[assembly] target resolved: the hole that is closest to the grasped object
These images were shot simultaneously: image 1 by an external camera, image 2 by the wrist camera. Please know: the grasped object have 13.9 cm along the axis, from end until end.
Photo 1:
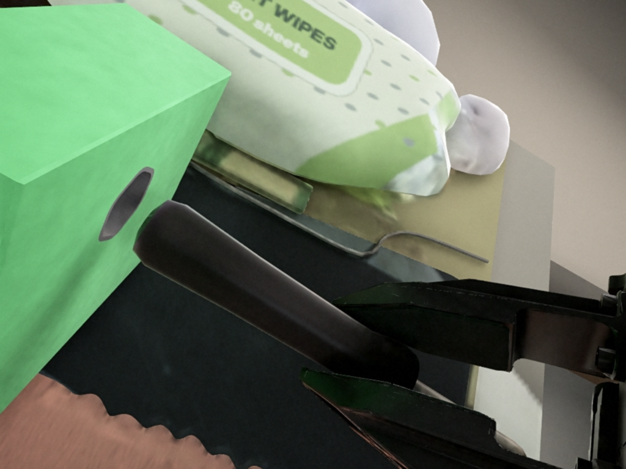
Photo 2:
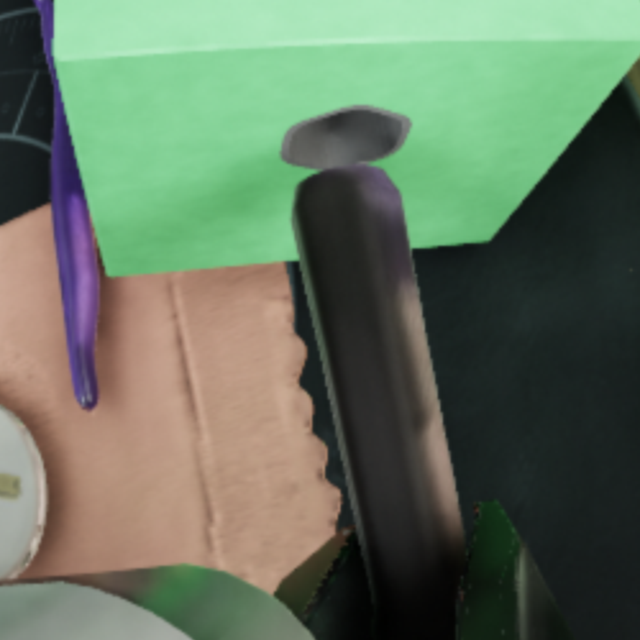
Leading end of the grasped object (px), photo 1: (146, 221)
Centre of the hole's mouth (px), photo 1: (127, 204)
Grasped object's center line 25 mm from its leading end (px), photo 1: (227, 272)
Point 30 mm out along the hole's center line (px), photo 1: (227, 262)
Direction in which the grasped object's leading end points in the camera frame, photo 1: [-0.81, -0.55, -0.20]
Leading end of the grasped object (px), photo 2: (339, 175)
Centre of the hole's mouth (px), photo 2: (345, 140)
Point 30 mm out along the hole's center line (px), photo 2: (375, 303)
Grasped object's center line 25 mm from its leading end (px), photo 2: (367, 316)
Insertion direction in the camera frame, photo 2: [-0.17, -0.91, 0.37]
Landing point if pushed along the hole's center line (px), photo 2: (333, 142)
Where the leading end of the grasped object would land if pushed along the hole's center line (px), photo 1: (123, 208)
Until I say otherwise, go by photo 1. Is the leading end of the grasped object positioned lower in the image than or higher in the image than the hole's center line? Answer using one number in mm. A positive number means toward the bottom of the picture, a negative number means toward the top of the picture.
2
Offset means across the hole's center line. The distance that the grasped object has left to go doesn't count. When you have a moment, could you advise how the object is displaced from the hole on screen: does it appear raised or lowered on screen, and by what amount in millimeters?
Lowered, 2 mm
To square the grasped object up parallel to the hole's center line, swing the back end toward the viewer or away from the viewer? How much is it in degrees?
4° toward
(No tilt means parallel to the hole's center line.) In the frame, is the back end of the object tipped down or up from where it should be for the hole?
down
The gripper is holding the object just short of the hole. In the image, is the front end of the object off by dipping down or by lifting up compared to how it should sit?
up
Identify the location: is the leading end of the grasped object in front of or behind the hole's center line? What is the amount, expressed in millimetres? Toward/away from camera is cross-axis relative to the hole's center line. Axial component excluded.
2 mm in front
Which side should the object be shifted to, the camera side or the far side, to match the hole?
The far side, 2 mm.
